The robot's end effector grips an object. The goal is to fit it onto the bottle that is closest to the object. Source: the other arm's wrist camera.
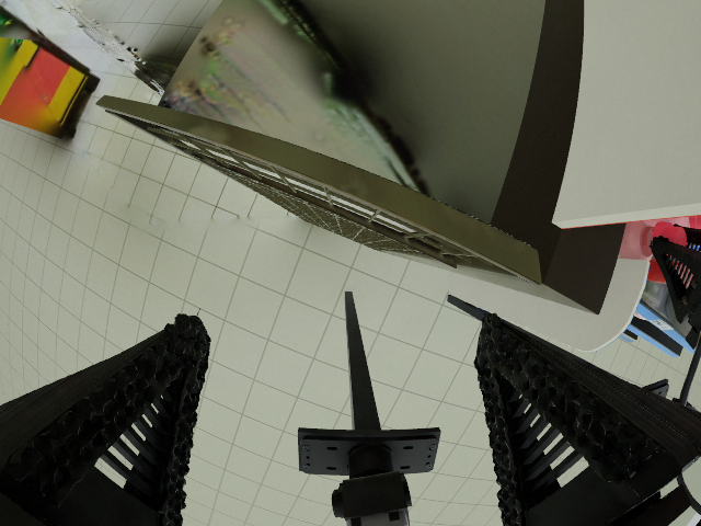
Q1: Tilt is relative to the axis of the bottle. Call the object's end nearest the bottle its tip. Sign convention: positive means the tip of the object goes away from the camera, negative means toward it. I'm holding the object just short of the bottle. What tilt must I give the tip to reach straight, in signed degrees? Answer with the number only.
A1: -4

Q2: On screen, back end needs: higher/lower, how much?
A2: Higher, 4°

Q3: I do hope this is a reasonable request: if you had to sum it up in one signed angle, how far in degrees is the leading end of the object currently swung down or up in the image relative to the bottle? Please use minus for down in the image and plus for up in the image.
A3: +4°

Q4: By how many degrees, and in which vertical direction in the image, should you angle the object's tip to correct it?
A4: 4° down
